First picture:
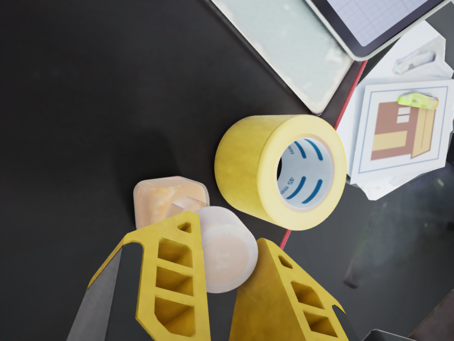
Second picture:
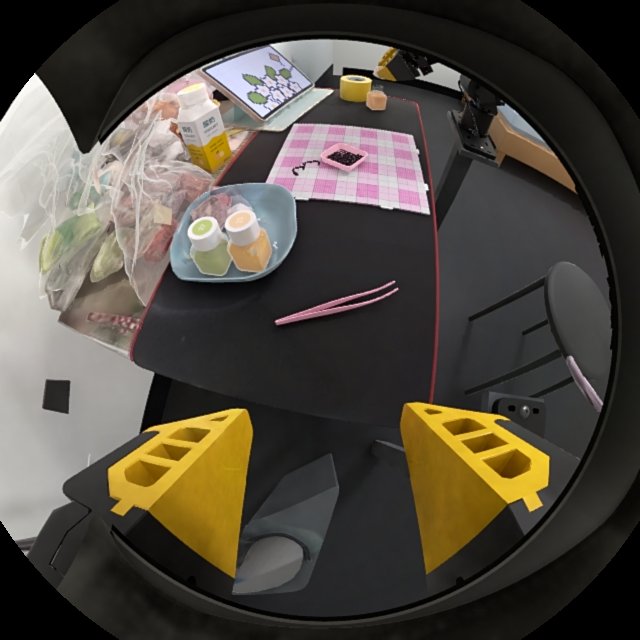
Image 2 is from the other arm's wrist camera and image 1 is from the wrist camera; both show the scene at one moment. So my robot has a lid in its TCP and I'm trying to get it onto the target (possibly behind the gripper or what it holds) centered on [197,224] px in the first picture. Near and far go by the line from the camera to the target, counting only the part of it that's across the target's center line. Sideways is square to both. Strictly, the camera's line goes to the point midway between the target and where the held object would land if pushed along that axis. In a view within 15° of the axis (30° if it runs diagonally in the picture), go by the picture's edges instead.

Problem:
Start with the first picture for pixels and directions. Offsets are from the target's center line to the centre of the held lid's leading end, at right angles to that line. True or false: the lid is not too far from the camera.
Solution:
True
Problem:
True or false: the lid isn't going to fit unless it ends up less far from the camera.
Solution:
False
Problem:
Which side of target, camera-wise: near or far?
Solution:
Near.
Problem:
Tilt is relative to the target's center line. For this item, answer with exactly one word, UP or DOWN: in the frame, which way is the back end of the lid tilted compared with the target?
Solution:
DOWN
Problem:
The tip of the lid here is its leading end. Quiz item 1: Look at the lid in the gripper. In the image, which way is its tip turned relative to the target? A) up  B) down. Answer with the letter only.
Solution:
A
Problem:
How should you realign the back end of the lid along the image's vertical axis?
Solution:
Tilt it up
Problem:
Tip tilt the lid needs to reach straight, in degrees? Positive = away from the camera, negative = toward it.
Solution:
-6°
